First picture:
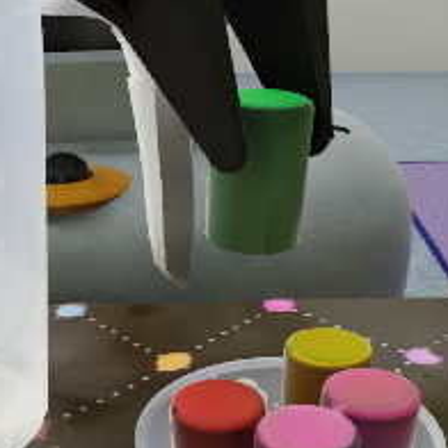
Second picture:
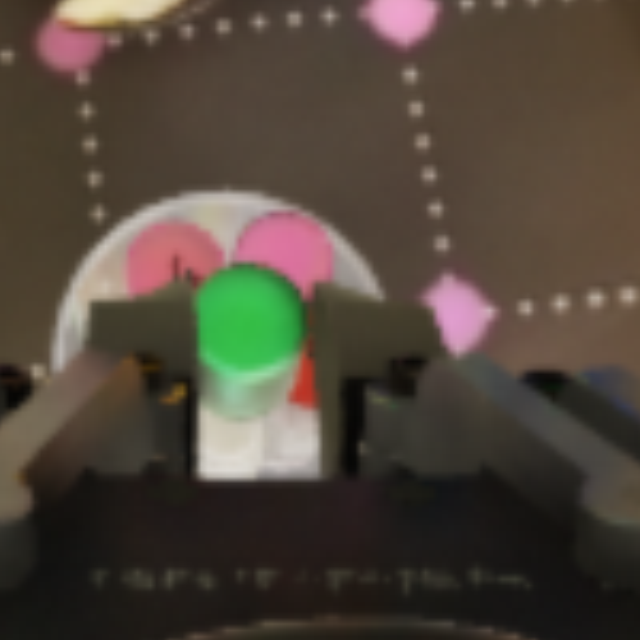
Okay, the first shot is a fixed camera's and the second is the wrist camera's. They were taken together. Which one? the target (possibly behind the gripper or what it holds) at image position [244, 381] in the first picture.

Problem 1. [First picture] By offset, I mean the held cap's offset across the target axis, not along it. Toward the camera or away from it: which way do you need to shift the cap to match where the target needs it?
Away
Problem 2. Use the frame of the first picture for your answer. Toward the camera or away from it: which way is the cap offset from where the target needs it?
Toward
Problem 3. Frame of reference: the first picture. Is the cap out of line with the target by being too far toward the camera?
Yes
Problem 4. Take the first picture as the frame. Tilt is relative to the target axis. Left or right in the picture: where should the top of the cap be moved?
Left
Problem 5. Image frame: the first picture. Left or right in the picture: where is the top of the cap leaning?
Right
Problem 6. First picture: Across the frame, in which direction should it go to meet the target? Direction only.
left
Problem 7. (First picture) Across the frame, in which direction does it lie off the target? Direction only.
right
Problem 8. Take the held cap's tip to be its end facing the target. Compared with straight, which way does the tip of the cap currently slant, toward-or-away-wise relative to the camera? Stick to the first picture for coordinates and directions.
Away from the camera
